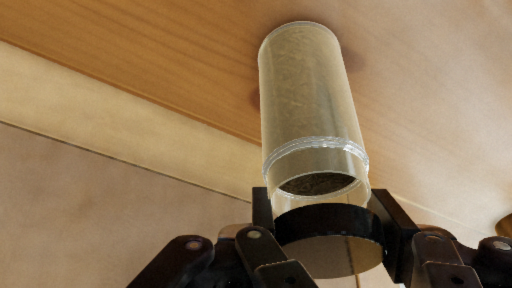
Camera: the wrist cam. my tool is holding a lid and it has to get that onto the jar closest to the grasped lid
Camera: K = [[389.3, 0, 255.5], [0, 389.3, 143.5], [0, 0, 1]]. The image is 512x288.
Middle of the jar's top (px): [319, 199]
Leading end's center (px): [323, 230]
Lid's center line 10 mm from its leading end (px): [326, 253]
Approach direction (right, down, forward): [-0.02, -0.78, 0.62]
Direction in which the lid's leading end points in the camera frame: [0.00, -0.79, 0.62]
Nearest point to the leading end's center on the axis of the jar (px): [321, 217]
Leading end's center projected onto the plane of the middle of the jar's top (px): [321, 212]
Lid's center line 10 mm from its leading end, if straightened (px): [327, 253]
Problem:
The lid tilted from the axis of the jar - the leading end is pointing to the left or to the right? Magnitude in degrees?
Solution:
Right, 1°
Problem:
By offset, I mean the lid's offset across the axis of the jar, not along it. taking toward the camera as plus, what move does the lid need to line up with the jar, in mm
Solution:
+11.2 mm
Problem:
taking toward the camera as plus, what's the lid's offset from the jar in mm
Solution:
-11.2 mm
